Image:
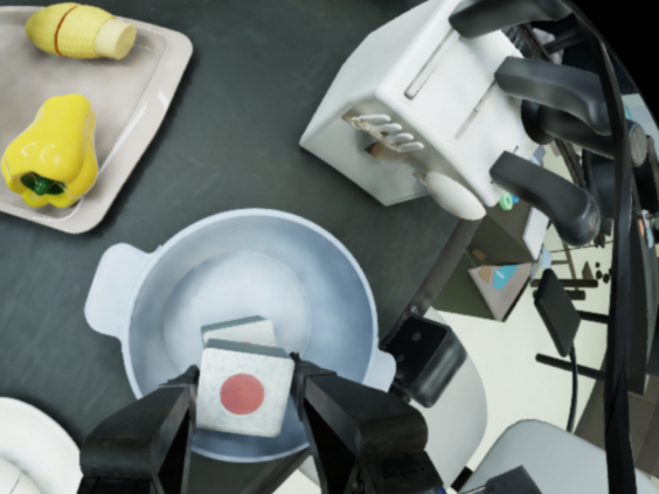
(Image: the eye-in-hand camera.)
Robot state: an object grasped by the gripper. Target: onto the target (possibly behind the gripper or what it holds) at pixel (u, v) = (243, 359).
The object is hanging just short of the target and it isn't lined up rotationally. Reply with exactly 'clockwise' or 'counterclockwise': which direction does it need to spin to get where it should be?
counterclockwise
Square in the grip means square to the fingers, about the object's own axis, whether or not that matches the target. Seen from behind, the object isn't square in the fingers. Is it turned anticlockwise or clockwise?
clockwise
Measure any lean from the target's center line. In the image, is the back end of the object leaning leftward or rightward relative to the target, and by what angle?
Leftward, 9.0°
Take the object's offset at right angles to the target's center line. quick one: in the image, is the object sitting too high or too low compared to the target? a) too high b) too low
b
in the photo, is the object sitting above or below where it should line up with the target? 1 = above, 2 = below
2
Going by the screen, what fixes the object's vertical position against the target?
Bring it higher
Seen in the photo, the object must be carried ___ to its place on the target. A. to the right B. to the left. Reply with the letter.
A
